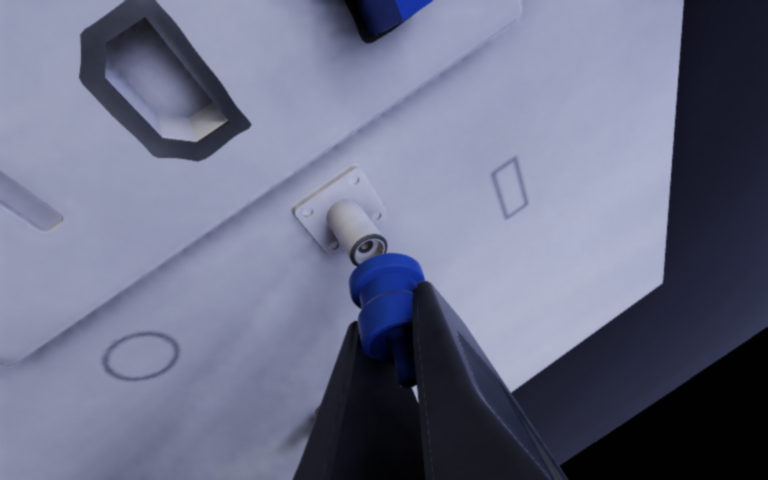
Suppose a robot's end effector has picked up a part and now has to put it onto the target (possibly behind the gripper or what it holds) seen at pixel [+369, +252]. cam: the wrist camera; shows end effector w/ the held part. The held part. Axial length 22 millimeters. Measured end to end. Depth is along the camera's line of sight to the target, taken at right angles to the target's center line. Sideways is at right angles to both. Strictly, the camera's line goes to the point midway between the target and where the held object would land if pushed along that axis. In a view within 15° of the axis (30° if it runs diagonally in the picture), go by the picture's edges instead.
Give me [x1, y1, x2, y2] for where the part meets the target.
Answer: [270, 180, 520, 430]
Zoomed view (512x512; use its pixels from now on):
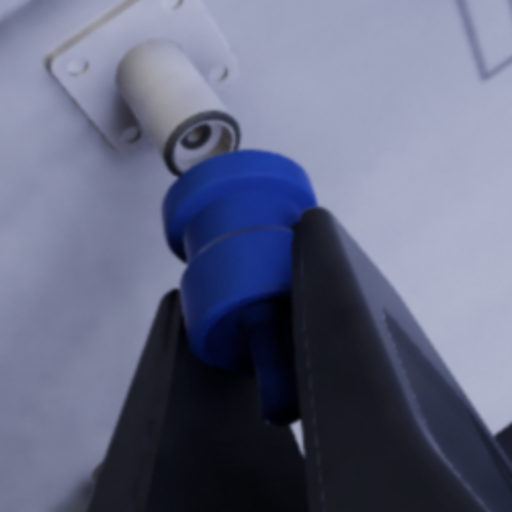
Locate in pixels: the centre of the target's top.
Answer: (204, 148)
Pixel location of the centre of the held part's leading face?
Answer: (236, 200)
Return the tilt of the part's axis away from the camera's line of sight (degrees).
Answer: 49.4°
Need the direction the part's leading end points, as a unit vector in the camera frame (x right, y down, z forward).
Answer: [-0.17, -0.68, 0.71]
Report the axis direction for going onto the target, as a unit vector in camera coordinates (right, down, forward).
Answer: [-0.42, -0.56, 0.71]
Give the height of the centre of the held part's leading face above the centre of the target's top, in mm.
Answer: 10.1 mm
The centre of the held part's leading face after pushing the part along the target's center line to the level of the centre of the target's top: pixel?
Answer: (193, 137)
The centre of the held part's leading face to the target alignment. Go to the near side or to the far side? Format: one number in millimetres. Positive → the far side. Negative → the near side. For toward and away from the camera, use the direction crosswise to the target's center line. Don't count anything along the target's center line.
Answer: +2.2
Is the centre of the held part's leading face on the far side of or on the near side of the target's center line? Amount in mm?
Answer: near side, 2.2 mm
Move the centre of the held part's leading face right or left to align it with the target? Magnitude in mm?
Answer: right, 0.3 mm
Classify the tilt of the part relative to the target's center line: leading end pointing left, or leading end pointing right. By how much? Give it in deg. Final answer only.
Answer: right, 16.1°
